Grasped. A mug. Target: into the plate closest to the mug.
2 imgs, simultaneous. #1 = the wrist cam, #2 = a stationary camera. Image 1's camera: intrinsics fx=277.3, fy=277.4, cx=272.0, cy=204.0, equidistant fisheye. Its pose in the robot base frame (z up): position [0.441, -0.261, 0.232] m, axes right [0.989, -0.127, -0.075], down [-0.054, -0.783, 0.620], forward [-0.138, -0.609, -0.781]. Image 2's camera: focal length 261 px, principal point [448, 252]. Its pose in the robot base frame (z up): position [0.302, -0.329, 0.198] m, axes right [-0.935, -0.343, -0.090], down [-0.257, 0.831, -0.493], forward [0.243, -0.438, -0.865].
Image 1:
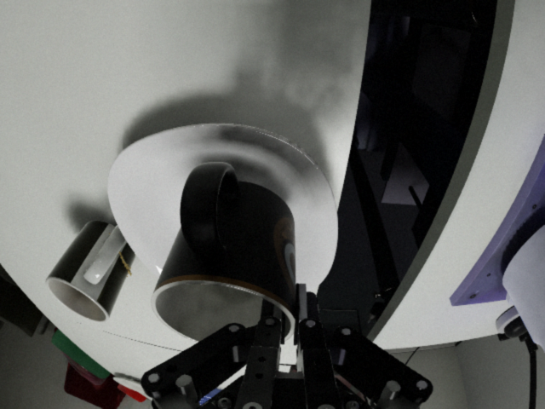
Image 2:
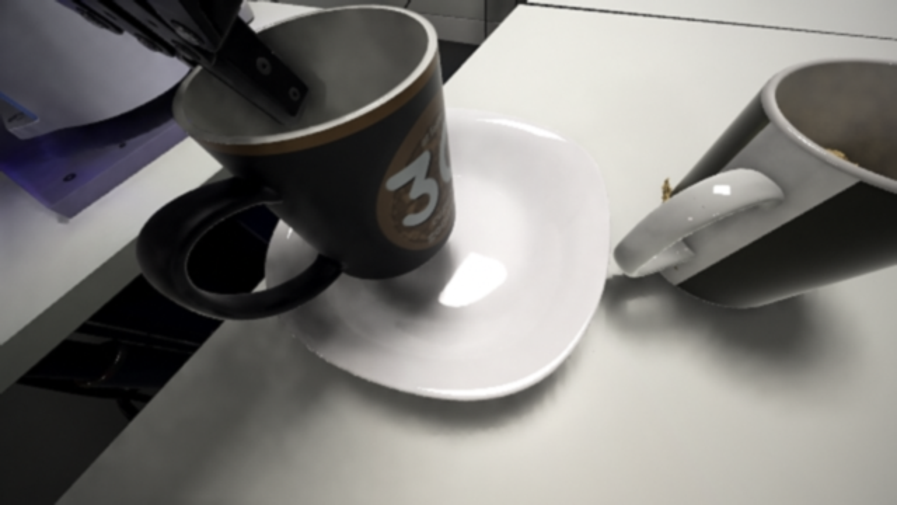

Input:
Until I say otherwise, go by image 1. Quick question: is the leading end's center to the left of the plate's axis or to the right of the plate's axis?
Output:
right
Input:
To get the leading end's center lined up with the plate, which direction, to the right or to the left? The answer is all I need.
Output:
left
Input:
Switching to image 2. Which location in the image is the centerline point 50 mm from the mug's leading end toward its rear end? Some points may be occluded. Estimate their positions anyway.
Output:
[355, 152]
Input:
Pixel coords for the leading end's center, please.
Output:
[387, 218]
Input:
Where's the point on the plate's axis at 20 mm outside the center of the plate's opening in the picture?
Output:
[439, 184]
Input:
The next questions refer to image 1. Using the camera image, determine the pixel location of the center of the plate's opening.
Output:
[215, 240]
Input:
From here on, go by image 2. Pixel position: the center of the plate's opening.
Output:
[443, 206]
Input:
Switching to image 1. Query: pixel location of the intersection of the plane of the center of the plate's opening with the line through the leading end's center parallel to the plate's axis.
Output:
[241, 220]
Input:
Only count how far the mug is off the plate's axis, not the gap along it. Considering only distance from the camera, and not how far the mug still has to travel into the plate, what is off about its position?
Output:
It is too close to the camera
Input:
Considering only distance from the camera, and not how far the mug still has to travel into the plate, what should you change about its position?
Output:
Move it farther from the camera
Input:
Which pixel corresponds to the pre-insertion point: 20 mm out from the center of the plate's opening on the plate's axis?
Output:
[210, 256]
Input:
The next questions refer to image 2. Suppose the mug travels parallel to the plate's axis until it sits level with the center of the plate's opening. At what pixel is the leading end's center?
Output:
[389, 221]
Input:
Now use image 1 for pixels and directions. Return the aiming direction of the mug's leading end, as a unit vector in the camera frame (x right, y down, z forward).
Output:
[0.06, -0.62, 0.78]
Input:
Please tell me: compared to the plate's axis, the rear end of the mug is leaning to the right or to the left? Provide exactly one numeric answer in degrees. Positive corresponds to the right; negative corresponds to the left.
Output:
1
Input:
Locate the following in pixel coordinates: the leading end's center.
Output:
[241, 224]
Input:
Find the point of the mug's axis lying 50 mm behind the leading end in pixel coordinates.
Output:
[231, 273]
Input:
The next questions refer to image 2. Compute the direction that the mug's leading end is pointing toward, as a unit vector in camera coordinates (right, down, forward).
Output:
[0.10, 0.50, 0.86]
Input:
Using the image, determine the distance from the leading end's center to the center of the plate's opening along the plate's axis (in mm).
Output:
4.1 mm
